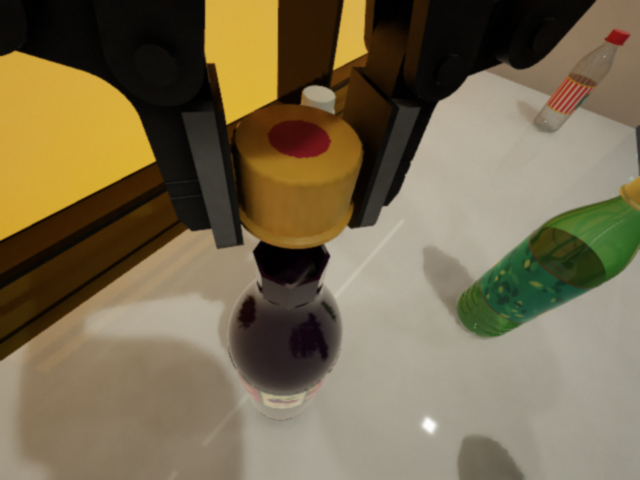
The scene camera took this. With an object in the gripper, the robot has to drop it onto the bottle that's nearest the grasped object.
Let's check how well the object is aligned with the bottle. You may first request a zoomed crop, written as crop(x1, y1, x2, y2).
crop(170, 110, 410, 350)
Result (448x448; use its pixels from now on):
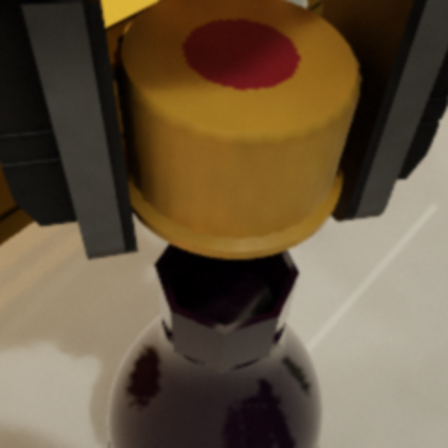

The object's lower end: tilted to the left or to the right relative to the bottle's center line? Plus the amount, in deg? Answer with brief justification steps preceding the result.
Lower end at (232,168)
10 mm back along its center line: (236,116)
If it were straight, that would be at (236,116)
The difference has a component of 0.0 px to the right
At about 7.43 px/mm, that's 0.0 / 7.43 = 0.0 mm
Its tail end leans asin(0.0 / 10) = 0° that way
=> 0°

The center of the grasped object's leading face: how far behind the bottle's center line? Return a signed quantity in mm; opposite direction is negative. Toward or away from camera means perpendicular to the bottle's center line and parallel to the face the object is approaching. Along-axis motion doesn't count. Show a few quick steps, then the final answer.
Lower end at (232,168), bottle at (227,268)
Gap along the axis ≈ 23.3 mm
Pushed straight on, it lands at (225,257)
Its miss has a component of 10.9 px away from the viewer
Scale that way ≈ 4.49 px/mm
Offset = 10.9 / 4.49 = 2.4 mm
=> +2.4

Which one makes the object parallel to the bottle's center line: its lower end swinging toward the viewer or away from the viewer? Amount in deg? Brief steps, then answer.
If it were straight, the object would be seen about 45° from end-on
It's seen about 44° from end-on
Its tail end leans 45 - 44 = 1° toward the viewer, so its lower end points away from the viewer
=> Toward, 1°

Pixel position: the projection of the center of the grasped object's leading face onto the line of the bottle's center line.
(235,180)
